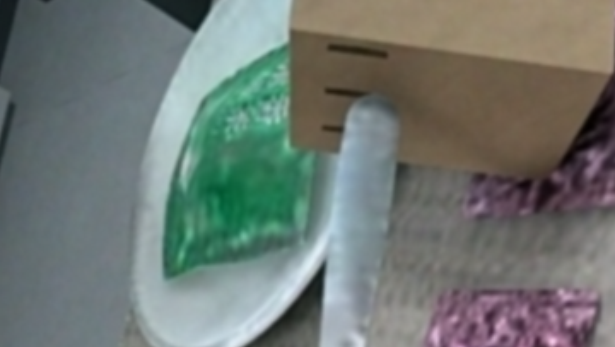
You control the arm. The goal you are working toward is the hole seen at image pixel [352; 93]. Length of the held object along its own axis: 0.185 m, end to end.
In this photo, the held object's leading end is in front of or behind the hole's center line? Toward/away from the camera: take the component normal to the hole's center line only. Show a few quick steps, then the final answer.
Leading end at (376, 96), hole at (352, 93)
Gap along the axis ≈ 5.7 mm
Pushed straight in, it lands at (379, 74)
Its miss has a component of 22.3 px toward the viewer
Scale that way ≈ 2.76 px/mm
Offset = 22.3 / 2.76 = 8.1 mm
Answer: in front

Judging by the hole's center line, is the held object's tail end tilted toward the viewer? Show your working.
If it were straight, the held object would be seen about 54° from end-on
It's seen about 44° from end-on
Its tail end leans 54 - 44 = 10° toward the viewer, so its leading end points away from the viewer
Answer: yes

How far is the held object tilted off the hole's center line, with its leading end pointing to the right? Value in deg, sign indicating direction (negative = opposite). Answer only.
+2
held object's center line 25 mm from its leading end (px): (364, 181)
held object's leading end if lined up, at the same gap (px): (350, 114)
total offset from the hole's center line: 10.0 mm
